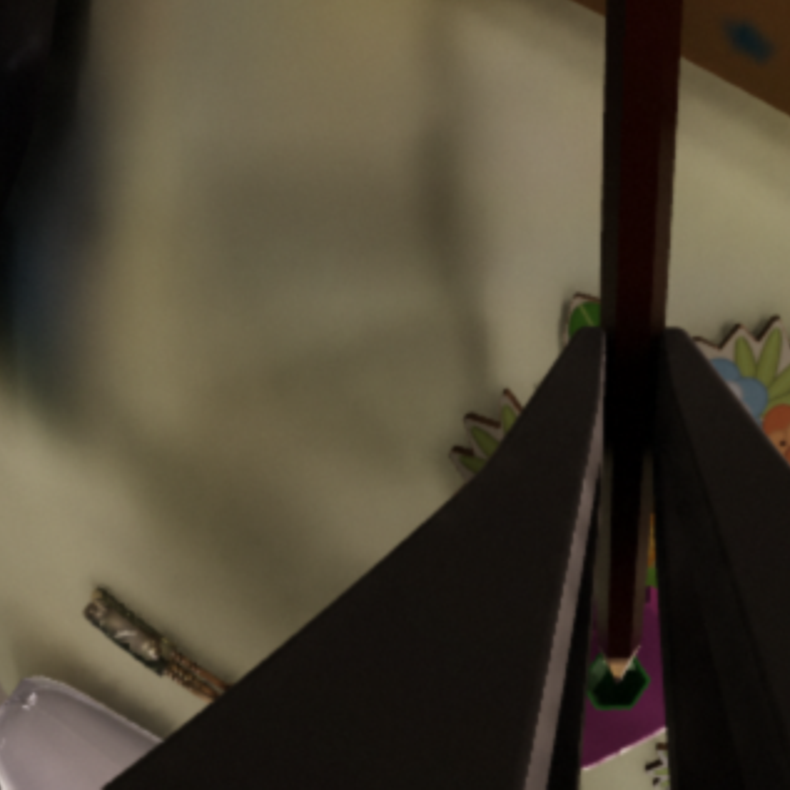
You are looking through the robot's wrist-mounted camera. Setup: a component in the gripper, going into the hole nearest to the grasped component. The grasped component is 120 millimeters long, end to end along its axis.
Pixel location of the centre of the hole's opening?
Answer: (615, 681)

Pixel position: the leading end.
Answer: (617, 682)

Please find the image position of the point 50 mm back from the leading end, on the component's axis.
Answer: (624, 506)

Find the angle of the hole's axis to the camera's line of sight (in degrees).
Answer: 7 degrees

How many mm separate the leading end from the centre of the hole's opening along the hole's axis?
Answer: Hard to tell when looking along the axis: roughly 0 to 6 mm. A look from the side would settle it.

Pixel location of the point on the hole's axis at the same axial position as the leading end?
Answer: (614, 680)

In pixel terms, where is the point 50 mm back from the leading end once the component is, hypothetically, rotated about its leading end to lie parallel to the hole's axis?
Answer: (593, 643)

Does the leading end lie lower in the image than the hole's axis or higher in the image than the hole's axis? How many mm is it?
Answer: 0 mm

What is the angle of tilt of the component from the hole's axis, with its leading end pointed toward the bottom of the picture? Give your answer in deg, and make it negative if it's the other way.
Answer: 24

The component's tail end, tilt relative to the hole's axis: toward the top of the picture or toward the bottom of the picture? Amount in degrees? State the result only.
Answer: up, 24 degrees

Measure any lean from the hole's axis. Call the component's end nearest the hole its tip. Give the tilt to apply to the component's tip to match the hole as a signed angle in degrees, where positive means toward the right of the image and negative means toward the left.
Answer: +4°

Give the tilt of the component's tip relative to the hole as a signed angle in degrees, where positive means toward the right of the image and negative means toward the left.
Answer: -4°

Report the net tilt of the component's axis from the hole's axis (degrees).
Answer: 24 degrees
